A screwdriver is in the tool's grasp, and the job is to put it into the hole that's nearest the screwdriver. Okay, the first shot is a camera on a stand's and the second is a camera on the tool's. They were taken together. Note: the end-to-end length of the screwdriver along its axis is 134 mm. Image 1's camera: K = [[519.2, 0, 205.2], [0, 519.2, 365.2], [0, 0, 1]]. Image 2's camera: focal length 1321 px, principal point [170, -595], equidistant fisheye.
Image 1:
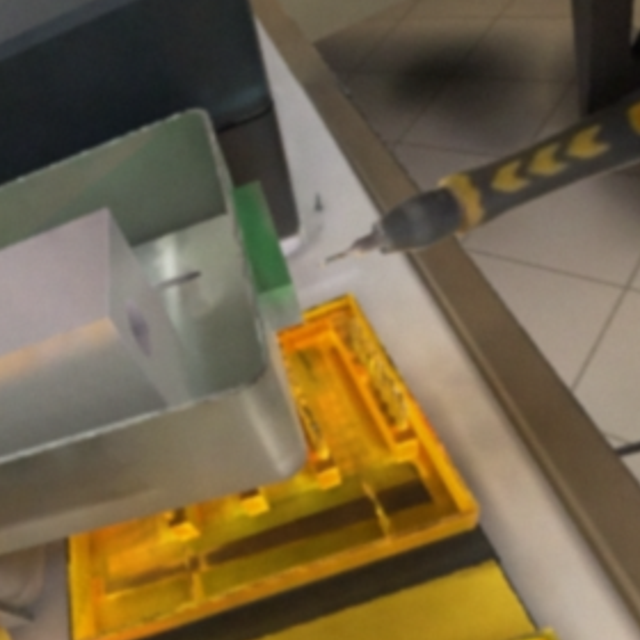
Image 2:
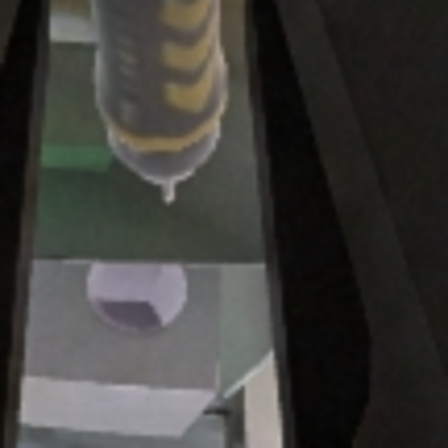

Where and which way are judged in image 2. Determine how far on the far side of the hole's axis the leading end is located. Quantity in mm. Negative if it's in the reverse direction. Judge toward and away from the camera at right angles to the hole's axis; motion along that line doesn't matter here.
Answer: 0

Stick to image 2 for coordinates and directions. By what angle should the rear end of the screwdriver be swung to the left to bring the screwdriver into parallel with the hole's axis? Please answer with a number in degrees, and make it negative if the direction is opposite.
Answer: -8
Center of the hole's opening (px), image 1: [140, 328]
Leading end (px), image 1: [318, 265]
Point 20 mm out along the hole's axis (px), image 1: [208, 304]
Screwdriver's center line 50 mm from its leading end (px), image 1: [502, 187]
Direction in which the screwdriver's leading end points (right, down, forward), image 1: [-0.92, 0.39, 0.05]
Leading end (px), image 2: [168, 197]
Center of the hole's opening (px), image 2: [137, 286]
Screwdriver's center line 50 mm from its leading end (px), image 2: [158, 38]
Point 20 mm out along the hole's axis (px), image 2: [148, 256]
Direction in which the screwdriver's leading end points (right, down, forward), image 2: [0.02, 0.82, 0.58]
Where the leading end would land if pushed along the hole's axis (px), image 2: [135, 284]
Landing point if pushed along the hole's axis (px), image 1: [140, 328]
